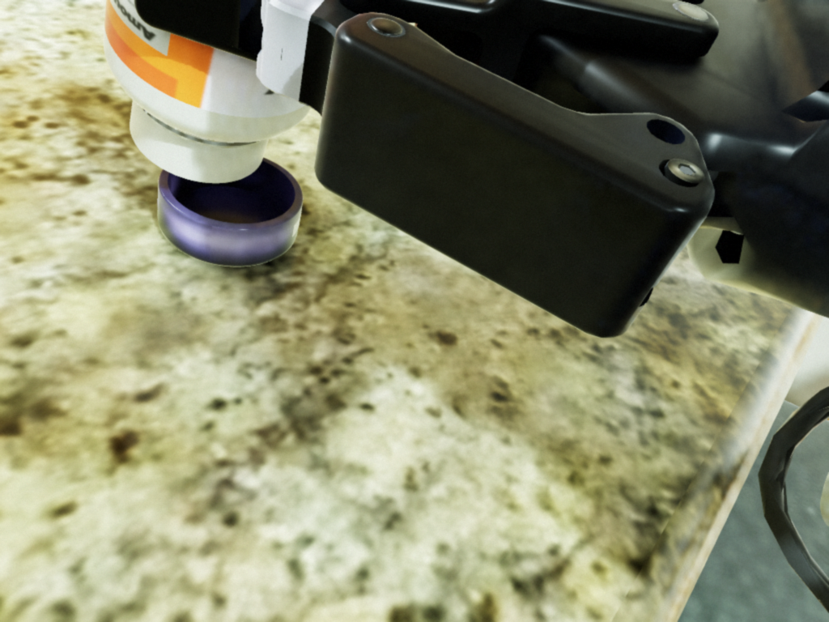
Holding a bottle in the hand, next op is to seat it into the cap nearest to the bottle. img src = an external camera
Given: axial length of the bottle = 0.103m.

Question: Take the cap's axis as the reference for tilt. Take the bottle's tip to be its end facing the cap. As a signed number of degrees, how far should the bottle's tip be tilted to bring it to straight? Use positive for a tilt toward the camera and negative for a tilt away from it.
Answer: +9°

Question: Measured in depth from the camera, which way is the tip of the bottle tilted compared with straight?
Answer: Away from the camera

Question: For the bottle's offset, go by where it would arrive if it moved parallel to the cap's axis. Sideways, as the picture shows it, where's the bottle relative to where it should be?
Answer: Too far left

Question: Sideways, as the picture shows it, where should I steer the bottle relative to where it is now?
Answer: Further right
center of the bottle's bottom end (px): (199, 136)
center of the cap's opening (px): (233, 185)
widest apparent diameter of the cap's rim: 128 px
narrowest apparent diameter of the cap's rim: 69 px
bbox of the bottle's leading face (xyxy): [129, 93, 263, 183]
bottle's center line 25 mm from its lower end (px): (216, 57)
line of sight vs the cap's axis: 56°
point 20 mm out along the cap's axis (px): (239, 122)
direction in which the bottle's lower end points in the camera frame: [-0.38, 0.59, 0.71]
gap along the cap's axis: 13.9 mm
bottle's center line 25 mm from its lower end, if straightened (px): (204, 46)
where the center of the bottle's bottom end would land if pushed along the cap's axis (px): (196, 180)
